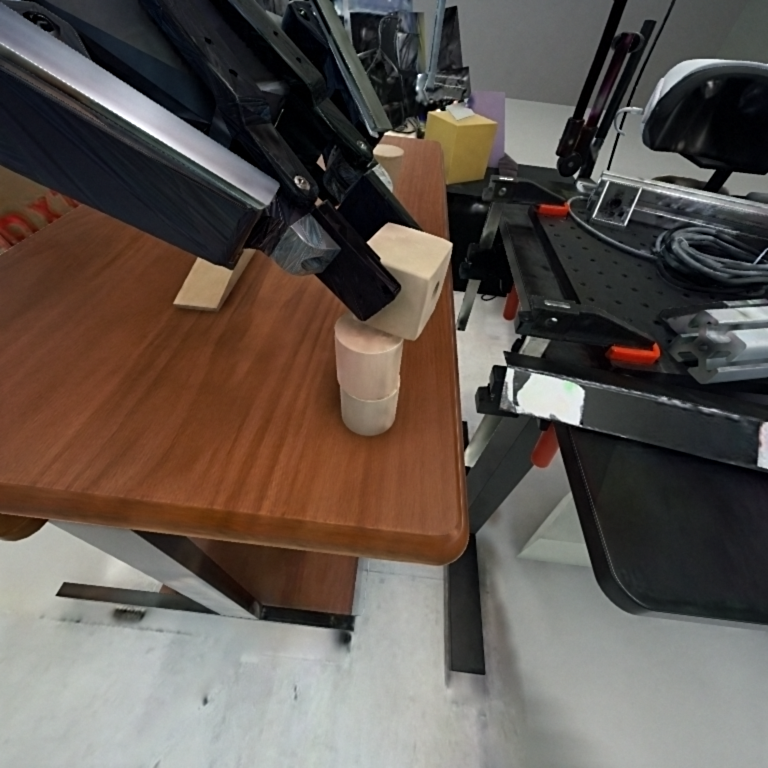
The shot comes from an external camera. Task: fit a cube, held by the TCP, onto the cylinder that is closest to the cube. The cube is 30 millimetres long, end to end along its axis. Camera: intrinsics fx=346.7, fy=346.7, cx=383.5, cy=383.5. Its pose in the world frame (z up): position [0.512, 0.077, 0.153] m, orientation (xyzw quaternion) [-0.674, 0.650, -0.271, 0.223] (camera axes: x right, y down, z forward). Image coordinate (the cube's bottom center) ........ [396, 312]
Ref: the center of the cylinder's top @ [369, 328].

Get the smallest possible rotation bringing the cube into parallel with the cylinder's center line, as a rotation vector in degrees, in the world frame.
[-2, 1, 0]

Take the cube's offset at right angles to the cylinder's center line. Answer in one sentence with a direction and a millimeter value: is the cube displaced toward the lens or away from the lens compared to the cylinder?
It is displaced 9.9 mm away from the lens.

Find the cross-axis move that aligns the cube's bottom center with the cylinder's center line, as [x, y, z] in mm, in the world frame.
[-9.4, 11.0, 0.0]

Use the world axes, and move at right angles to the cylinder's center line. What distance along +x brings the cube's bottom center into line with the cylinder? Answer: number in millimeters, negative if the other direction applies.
-9.4

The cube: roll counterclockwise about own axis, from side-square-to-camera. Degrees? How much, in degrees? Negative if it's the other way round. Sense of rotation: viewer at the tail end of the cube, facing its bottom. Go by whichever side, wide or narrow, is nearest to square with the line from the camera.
-16

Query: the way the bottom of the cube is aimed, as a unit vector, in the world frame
[0.02, 0.04, -1.00]

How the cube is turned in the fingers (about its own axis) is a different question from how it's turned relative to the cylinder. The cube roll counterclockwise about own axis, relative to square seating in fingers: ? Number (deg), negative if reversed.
0

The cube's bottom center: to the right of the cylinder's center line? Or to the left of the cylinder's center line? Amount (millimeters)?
10.5 mm right

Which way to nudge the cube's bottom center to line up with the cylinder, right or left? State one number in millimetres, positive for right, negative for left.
-10.5
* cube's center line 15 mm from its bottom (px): [401, 281]
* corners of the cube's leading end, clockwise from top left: [380, 284], [437, 304], [414, 344], [351, 320]
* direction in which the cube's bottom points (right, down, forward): [-0.11, 0.64, 0.76]
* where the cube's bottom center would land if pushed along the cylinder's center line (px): [395, 316]
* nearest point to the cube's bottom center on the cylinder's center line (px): [370, 324]
